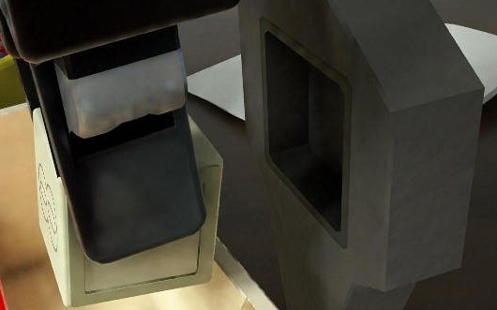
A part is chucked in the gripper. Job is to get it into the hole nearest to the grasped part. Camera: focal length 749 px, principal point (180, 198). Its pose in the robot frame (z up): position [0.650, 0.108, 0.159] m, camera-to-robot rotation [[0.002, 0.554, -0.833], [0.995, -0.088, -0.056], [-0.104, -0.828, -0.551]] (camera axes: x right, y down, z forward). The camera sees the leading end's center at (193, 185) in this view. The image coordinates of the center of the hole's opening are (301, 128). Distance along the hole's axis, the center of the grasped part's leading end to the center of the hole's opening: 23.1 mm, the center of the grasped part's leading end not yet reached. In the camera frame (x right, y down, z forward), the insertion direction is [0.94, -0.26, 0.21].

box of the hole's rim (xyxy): [263, 26, 344, 237]
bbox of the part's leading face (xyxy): [167, 90, 227, 286]
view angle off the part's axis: 72°
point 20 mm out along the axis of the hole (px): (208, 153)
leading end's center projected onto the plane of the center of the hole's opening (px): (297, 157)
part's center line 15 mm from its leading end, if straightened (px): (122, 204)
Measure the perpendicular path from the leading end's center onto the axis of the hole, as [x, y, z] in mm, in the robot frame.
[2.1, 0.7, 7.9]
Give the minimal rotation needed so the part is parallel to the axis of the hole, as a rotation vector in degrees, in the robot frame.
[8, 3, 0]
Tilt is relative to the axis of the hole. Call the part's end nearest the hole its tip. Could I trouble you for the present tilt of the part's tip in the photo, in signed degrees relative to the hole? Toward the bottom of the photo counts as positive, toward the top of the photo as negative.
+7°
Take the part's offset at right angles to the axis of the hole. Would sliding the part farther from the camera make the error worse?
Yes
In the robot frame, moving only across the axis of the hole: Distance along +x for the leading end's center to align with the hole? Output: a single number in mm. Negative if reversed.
+2.1
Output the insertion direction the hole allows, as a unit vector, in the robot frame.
[-0.32, 0.95, 0.00]
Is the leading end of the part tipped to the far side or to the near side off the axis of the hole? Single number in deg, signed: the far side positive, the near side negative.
+5
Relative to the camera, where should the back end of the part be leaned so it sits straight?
Away from the camera
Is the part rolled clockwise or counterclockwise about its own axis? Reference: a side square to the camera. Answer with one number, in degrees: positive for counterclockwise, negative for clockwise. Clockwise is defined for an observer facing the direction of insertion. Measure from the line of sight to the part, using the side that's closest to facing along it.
-33
